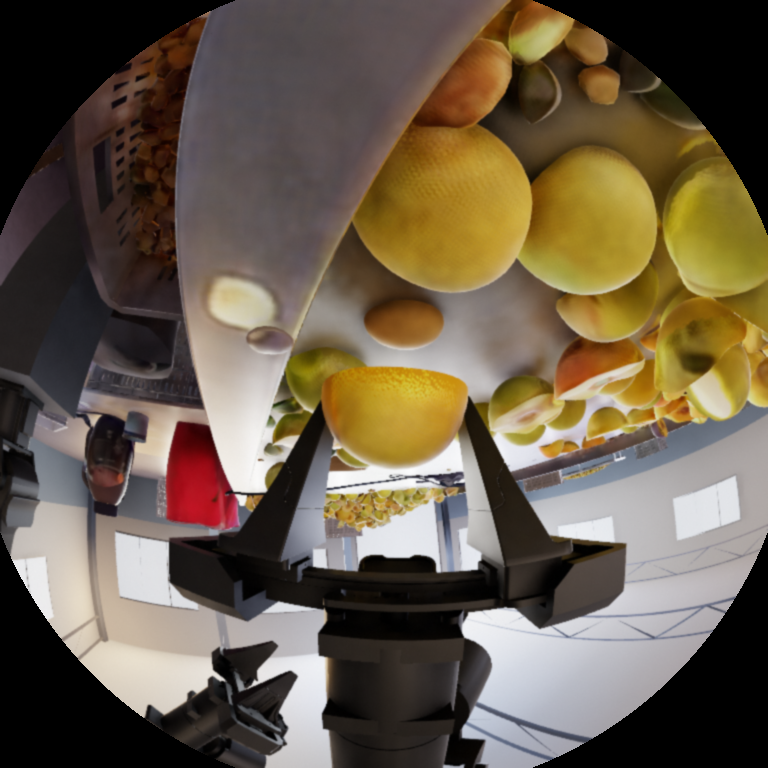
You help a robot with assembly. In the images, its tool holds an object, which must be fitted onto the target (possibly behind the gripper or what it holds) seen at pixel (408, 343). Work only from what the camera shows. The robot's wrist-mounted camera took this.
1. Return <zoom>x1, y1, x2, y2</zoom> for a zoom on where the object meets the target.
<zoom>280, 290, 490, 500</zoom>
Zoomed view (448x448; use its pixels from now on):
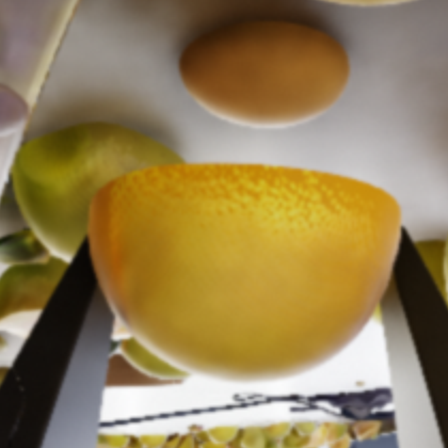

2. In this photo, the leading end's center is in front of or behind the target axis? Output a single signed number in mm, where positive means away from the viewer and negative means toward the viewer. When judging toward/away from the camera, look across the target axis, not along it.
9.0

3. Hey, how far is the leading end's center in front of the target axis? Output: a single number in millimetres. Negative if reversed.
-9.0

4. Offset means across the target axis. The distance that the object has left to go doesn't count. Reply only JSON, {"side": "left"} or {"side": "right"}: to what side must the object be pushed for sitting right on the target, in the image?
{"side": "right"}

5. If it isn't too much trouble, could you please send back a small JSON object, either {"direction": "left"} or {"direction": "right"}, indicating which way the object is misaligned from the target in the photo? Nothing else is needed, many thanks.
{"direction": "left"}

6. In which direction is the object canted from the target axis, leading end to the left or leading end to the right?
Right

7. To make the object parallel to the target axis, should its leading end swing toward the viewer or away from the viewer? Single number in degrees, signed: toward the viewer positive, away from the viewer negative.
0
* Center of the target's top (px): (273, 114)
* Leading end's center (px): (247, 224)
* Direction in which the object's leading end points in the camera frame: [0.04, -0.91, 0.41]
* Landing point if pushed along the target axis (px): (237, 140)
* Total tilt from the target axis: 7°
